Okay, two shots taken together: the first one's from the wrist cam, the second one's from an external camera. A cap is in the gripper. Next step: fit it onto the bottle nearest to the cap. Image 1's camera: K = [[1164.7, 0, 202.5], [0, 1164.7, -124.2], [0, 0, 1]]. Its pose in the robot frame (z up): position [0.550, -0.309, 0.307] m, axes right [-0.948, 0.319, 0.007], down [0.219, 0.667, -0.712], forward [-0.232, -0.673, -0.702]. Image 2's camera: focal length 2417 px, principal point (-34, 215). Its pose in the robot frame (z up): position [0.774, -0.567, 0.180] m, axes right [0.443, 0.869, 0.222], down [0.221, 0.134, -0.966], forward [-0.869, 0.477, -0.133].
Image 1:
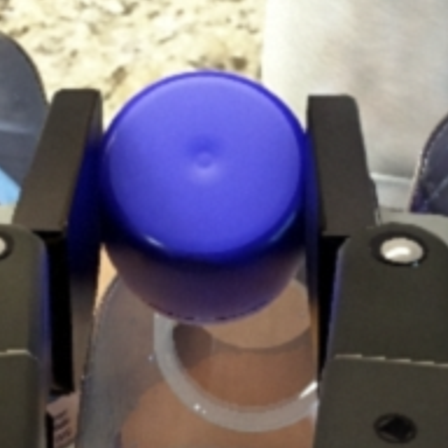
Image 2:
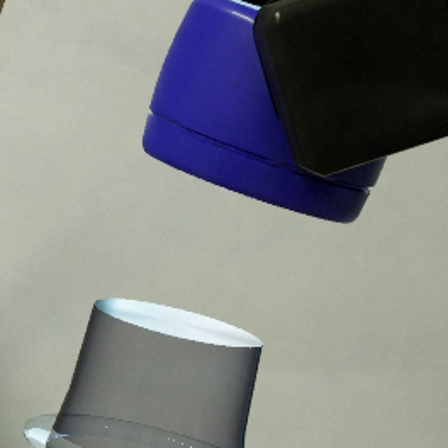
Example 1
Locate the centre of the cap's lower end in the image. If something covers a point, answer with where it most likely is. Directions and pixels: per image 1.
(206, 227)
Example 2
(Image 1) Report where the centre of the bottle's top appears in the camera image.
(254, 278)
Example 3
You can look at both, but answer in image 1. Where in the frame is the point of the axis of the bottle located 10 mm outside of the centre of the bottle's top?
(257, 247)
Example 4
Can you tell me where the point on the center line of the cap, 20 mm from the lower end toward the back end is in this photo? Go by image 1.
(204, 166)
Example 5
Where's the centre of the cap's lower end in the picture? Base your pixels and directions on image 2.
(247, 185)
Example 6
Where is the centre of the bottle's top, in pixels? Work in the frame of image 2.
(178, 322)
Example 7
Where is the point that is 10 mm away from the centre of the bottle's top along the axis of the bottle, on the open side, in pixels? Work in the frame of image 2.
(196, 249)
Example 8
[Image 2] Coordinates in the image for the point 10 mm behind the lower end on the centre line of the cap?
(273, 112)
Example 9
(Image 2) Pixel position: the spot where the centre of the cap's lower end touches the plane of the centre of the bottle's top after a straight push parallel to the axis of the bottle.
(209, 338)
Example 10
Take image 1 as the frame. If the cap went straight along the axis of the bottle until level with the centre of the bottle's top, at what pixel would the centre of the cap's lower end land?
(205, 291)
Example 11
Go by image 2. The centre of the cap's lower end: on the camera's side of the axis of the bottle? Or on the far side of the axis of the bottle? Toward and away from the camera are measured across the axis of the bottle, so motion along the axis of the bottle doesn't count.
camera's side
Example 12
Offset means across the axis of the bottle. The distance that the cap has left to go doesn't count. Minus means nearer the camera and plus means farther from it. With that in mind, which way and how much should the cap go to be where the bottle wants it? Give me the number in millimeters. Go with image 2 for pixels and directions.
+6.9 mm
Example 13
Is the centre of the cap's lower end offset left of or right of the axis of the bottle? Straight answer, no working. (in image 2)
right
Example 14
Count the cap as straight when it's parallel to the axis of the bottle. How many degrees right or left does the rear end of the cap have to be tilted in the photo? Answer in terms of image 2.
6° left.
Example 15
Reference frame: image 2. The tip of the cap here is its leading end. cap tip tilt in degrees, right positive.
-6
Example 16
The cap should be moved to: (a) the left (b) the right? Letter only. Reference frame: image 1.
b
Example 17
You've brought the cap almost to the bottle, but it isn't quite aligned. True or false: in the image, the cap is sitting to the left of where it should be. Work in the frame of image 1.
True
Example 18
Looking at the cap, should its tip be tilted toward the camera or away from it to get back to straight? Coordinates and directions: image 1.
toward
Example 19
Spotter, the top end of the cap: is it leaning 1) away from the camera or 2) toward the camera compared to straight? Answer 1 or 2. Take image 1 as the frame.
2
